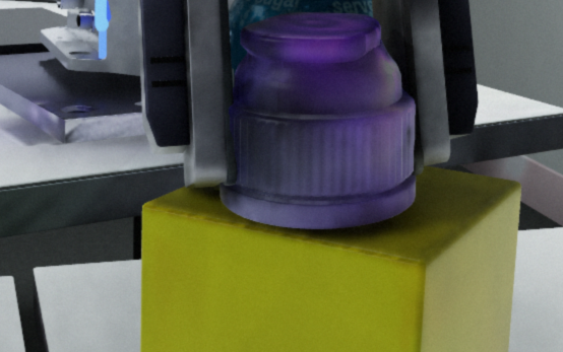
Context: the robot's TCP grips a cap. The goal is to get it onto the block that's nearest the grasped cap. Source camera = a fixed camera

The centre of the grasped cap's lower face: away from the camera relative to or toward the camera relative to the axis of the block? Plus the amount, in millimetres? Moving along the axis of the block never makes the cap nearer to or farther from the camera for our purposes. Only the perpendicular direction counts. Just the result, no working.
toward, 9 mm

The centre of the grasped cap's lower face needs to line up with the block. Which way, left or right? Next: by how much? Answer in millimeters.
right, 4 mm

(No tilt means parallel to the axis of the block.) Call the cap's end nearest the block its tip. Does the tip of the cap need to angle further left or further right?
Further left

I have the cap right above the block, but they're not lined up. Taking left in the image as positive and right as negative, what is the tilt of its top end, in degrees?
2°

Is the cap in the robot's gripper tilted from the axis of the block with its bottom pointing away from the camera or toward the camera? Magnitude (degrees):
away, 2 degrees
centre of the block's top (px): [343, 190]
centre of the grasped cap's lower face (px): [317, 194]
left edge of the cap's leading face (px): [220, 193]
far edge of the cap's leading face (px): [320, 164]
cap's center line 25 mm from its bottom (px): [317, 45]
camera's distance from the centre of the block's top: 18.4 cm
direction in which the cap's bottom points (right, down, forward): [0.00, 0.98, 0.22]
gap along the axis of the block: 2 mm
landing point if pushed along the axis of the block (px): [317, 206]
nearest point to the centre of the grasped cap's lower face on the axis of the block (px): [343, 179]
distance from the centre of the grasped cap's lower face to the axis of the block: 10 mm
